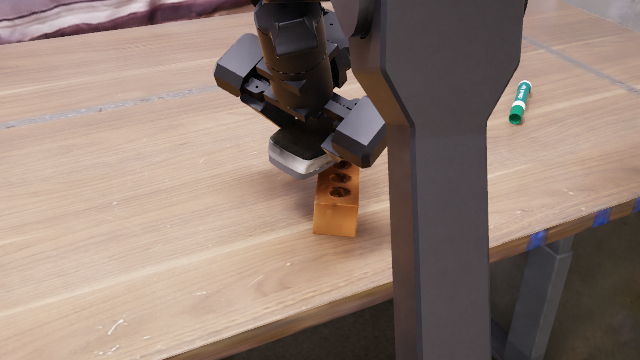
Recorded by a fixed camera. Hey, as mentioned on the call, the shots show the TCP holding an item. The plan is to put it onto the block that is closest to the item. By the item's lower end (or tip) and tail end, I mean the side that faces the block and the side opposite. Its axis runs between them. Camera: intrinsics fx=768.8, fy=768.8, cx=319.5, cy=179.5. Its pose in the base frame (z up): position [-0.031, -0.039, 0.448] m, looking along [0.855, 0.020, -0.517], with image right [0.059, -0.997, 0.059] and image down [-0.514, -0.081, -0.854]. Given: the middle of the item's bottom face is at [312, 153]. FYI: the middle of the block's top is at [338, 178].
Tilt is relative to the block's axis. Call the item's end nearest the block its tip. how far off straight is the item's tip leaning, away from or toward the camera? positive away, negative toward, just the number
+3°
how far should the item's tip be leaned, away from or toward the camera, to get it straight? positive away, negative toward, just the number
-3°
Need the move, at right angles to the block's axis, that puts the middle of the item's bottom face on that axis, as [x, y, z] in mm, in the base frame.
[-7.9, -29.6, 0.0]
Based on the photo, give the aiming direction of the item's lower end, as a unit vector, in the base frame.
[0.05, 0.16, -0.99]
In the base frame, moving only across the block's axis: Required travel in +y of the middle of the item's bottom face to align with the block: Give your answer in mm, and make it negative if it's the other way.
-29.6
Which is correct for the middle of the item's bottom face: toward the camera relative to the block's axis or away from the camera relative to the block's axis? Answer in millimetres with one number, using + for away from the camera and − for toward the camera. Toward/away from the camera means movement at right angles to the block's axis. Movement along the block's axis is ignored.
8.4
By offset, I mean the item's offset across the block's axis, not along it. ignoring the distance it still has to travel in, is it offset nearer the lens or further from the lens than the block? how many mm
further from the lens, 8.4 mm
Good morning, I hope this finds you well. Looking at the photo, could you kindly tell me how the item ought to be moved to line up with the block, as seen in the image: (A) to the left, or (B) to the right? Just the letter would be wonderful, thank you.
B
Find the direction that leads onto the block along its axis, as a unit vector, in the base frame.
[0.00, 0.00, -1.00]
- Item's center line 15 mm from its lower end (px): [315, 141]
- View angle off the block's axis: 59°
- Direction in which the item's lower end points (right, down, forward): [-0.22, 0.80, 0.55]
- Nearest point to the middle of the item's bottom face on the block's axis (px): [340, 159]
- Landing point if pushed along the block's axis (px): [311, 172]
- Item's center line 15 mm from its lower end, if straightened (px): [313, 141]
